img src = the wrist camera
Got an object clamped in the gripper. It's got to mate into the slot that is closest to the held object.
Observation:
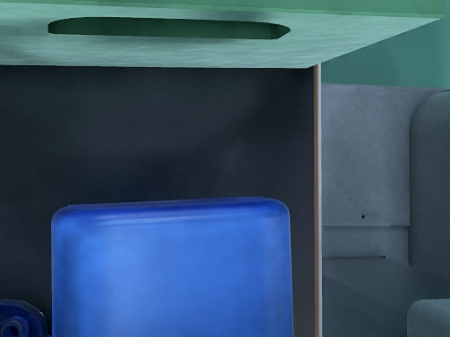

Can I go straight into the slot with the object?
Not yet. Turn the object 4° counterclockwise, as seen from its tail end. Then slide it straight in.

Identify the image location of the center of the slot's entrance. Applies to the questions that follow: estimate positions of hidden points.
(174, 28)

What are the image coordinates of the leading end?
(177, 202)

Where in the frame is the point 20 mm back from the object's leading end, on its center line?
(180, 317)

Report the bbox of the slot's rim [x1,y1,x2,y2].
[47, 16, 290, 39]

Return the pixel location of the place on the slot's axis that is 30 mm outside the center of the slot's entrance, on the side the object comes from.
(177, 196)

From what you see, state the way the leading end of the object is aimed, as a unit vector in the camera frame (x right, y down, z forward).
[-0.03, -1.00, 0.06]

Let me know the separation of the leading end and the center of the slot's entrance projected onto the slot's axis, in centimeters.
3.10 cm

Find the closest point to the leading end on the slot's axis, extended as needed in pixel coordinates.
(177, 202)
